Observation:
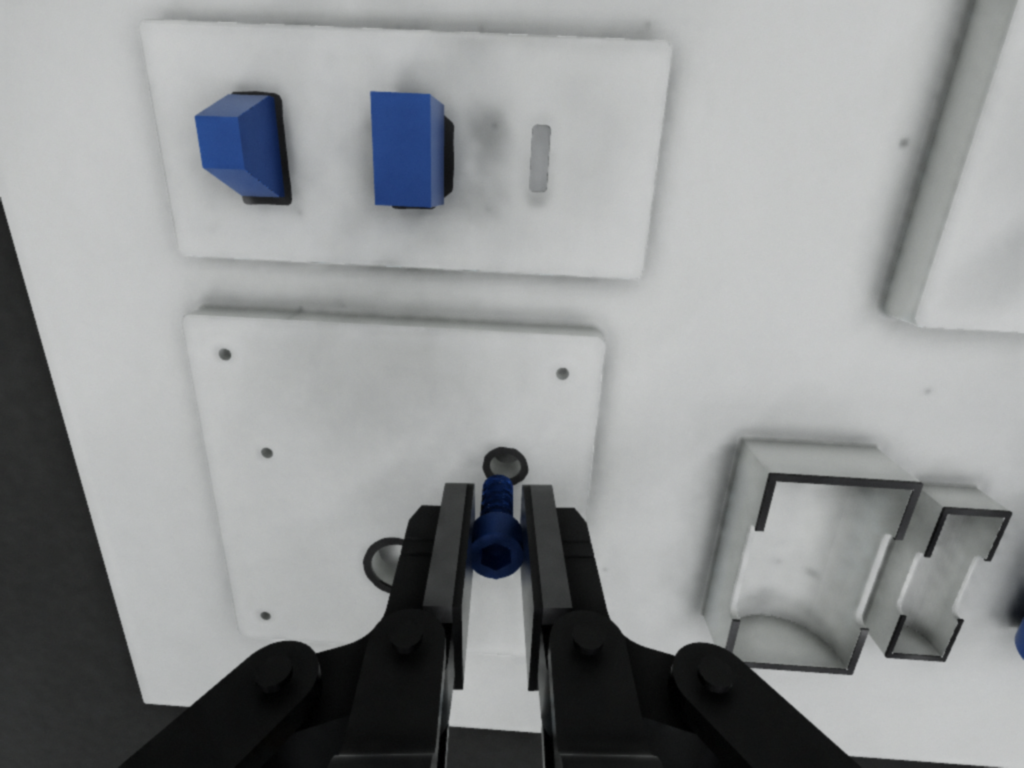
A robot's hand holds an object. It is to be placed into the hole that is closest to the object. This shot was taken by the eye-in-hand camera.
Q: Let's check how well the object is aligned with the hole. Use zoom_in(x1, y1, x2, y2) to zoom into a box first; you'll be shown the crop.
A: zoom_in(430, 430, 580, 580)
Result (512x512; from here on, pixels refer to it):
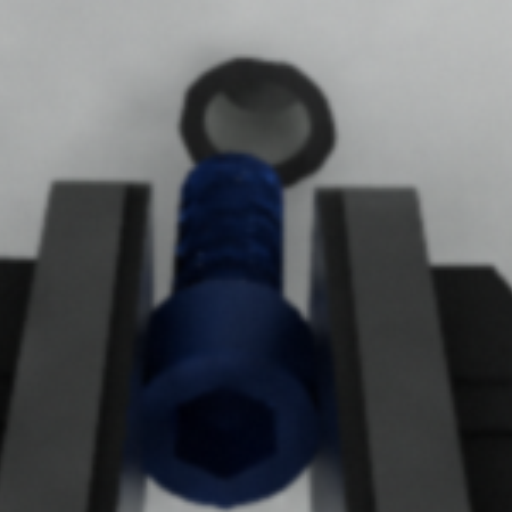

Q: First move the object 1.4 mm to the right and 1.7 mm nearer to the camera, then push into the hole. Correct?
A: Not yet. Swing the object's back end 3.5° to the left, pivoting on its leading end. Then make that move, and slide it straight in.

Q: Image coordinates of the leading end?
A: [231, 192]

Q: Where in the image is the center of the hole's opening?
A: [256, 126]

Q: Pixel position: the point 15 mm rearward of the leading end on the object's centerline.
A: [229, 308]

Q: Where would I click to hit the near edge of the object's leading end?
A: [237, 147]

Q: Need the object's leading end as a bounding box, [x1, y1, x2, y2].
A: [179, 147, 283, 236]

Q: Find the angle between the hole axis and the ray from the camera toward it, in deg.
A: 29.9

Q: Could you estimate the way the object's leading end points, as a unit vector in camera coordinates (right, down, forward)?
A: [-0.02, -0.38, 0.93]

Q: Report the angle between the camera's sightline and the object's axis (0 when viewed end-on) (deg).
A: 33.0

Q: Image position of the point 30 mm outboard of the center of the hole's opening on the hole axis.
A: [232, 349]

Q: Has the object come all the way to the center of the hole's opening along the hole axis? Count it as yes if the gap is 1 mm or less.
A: no

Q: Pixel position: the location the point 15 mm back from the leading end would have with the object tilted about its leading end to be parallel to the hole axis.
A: [217, 304]

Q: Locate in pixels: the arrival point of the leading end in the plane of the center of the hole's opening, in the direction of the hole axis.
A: [238, 142]
